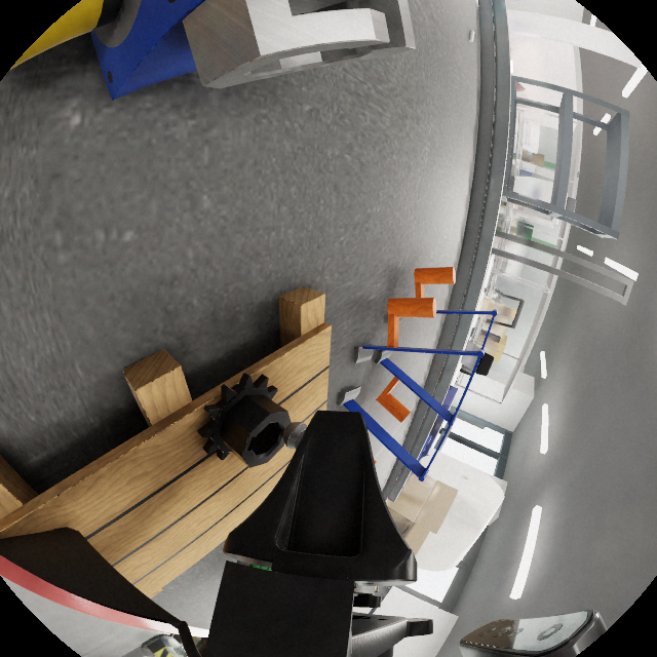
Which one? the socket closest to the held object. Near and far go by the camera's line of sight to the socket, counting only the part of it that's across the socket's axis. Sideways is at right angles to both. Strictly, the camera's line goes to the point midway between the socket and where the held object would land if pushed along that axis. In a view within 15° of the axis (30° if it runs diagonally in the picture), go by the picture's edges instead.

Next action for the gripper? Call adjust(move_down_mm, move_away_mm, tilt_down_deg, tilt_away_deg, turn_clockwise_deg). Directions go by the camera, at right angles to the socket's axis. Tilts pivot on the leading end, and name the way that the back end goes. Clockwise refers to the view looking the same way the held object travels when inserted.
adjust(11.9, -2.2, 1, 0, 0)
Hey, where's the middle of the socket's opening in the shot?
[266, 440]
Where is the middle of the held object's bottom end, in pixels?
[289, 430]
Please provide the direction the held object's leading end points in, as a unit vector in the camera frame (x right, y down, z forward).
[-0.81, -0.32, 0.50]
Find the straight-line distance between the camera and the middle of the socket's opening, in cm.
15.8 cm
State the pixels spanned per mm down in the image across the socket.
1.8
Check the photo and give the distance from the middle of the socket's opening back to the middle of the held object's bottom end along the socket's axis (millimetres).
6.3 mm
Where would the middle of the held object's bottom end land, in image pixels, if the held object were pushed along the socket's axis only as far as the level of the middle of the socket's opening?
[281, 424]
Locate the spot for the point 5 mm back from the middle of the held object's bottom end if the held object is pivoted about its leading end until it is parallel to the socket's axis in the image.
[296, 435]
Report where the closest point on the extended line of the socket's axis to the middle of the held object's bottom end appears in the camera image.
[274, 447]
